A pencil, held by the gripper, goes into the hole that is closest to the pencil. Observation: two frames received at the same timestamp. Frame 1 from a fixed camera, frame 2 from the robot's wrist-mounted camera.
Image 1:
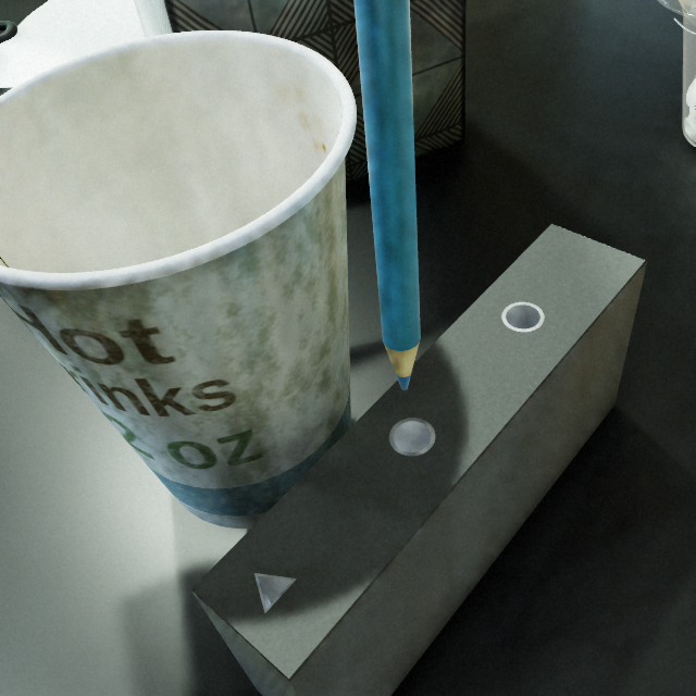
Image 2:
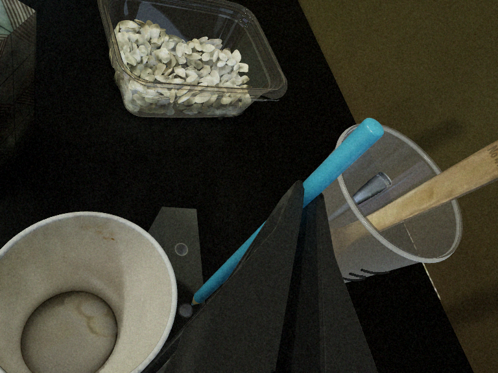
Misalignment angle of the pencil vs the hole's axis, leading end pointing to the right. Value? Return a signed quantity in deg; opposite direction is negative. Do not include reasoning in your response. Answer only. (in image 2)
1

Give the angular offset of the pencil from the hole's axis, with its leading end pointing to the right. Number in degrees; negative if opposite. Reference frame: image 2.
1

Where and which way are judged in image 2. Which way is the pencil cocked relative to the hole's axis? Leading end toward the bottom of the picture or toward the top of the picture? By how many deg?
Down, 3 degrees
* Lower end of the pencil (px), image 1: (404, 388)
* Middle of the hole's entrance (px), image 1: (412, 436)
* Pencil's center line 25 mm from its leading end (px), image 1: (399, 296)
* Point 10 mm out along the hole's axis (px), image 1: (409, 408)
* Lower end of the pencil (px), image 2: (191, 304)
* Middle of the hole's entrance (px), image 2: (185, 310)
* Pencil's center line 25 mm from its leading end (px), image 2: (205, 291)
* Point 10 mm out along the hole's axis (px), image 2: (190, 306)
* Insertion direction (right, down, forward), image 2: [-0.43, 0.49, 0.76]
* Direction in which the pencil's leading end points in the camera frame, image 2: [-0.42, 0.53, 0.73]
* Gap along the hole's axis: 16.0 mm
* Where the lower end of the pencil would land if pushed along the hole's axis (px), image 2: (184, 310)
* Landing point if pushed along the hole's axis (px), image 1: (409, 434)
